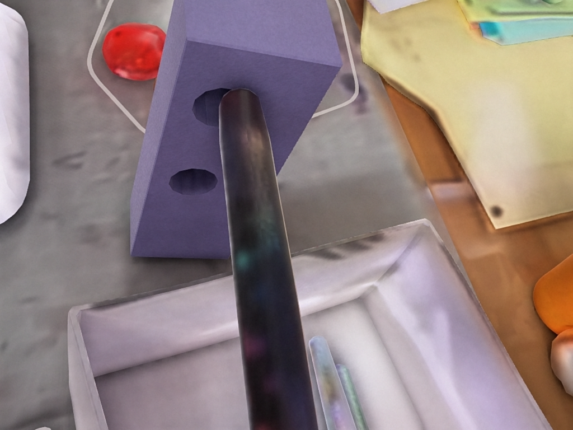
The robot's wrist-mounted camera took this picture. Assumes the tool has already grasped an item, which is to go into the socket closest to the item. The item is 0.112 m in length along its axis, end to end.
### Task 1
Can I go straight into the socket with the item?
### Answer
No. Shift the item 4.5 mm left and 4.7 mm away from the camera. Then guide it straight in.
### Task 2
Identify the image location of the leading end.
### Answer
[238, 97]
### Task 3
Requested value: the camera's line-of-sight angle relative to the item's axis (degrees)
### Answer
48°
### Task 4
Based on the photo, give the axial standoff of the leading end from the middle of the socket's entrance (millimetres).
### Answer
1.2 mm
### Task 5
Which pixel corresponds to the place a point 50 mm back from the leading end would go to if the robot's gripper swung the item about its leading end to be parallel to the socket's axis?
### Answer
[264, 295]
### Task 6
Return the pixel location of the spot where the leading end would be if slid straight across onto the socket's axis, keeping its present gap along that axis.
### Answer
[221, 112]
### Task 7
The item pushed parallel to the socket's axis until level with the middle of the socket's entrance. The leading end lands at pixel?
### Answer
[238, 93]
